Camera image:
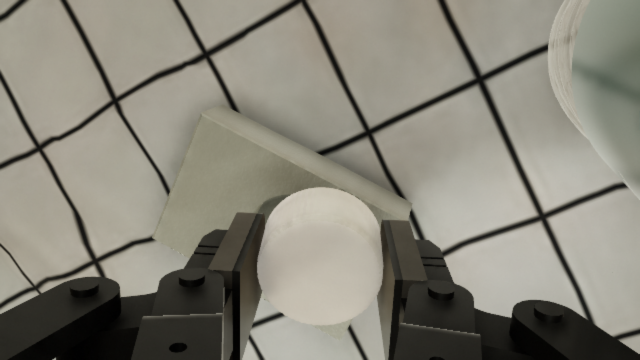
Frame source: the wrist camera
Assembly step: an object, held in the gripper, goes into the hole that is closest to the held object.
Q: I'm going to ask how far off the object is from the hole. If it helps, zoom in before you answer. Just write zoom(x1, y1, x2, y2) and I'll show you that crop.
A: zoom(200, 40, 520, 360)
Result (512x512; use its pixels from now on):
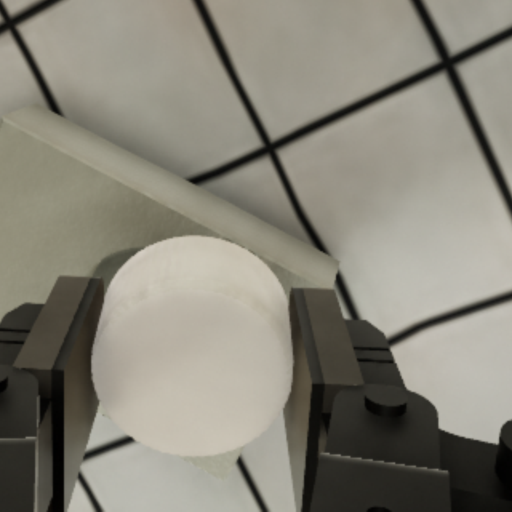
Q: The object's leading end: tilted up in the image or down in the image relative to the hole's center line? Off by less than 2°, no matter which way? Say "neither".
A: up
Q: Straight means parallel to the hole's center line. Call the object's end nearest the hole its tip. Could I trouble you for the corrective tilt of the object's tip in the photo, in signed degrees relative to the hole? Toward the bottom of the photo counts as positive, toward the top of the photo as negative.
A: +6°
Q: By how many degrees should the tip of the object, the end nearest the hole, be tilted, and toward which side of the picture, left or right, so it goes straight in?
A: 11° to the right
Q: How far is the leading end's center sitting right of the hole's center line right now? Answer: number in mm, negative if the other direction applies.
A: 15.9
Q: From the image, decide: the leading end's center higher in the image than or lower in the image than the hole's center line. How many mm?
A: higher, 12.4 mm
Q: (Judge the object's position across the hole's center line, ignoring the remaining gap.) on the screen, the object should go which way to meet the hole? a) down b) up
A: a
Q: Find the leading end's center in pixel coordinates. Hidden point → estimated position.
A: [195, 322]
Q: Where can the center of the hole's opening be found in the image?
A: [148, 324]
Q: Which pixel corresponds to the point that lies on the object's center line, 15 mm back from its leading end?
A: [192, 368]
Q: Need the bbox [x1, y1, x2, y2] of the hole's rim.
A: [72, 247, 228, 398]
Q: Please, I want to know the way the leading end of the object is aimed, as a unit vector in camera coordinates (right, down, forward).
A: [0.04, -0.37, 0.93]
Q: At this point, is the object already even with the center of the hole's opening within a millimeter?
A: no
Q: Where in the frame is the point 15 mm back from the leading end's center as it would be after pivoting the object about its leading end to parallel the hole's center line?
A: [173, 357]
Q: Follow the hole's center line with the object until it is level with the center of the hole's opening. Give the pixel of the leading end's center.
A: [227, 271]
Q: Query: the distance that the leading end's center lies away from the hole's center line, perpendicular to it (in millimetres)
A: 20.1 mm
